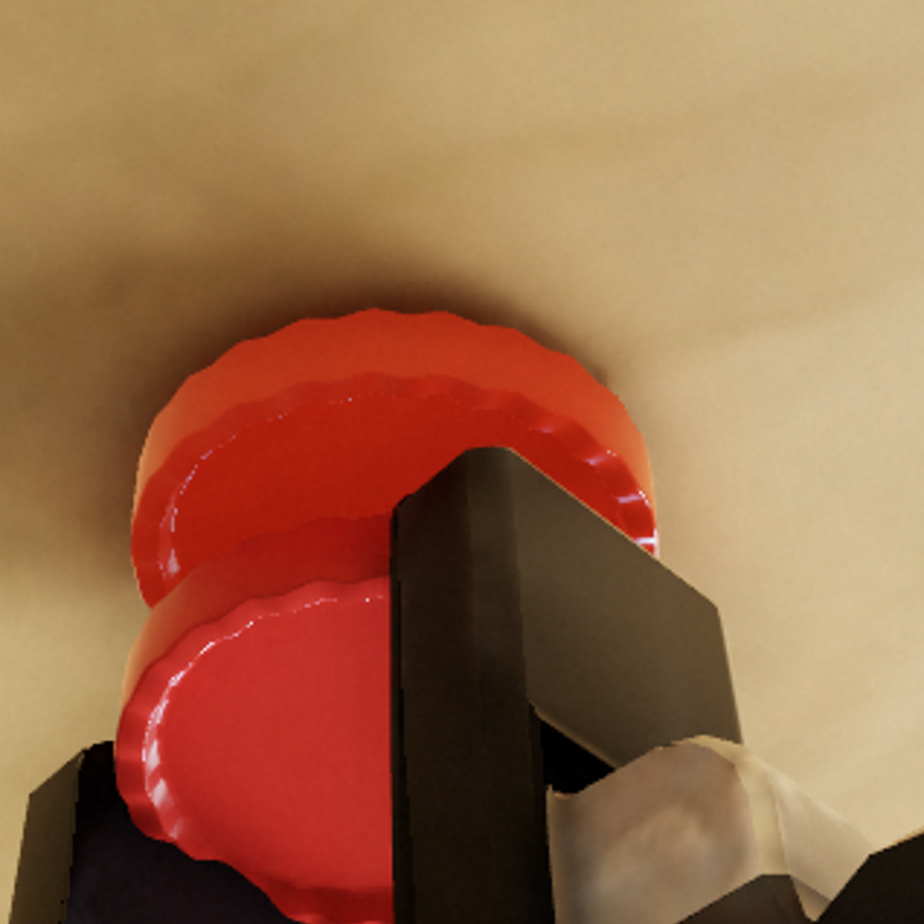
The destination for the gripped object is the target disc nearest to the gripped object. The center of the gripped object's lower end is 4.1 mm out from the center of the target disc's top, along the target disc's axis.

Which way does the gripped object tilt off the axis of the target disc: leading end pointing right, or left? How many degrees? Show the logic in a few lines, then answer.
Leading end at (384, 702)
10 mm back along its center line: (381, 827)
If it were straight, that would be at (381, 838)
The difference has a component of 0.4 px left
At about 17.17 px/mm, that's 0.4 / 17.17 = 0.0 mm
Its back end leans asin(0.0 / 10) = 0° that way
=> 0°
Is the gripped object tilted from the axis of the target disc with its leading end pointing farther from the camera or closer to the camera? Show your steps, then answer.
If it were straight, the gripped object would be seen about 52° from end-on
It's seen about 46° from end-on
Its back end leans 52 - 46 = 6° closer to the camera, so its leading end points farther from the camera
=> Farther
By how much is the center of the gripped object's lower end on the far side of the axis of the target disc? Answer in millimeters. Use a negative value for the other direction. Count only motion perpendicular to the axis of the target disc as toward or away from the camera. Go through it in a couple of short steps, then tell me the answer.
Leading end at (384, 702), target disc at (395, 567)
Gap along the axis ≈ 4.1 mm
Pushed straight on, it lands at (385, 650)
Its miss has a component of 83.1 px farther from the camera
Scale that way ≈ 10.45 px/mm
Offset = 83.1 / 10.45 = 8.0 mm
=> 8.0
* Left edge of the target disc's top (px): (128, 562)
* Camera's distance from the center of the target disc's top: 13.6 cm
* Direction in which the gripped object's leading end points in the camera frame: [-0.01, -0.65, 0.76]
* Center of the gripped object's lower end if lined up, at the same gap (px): (394, 619)
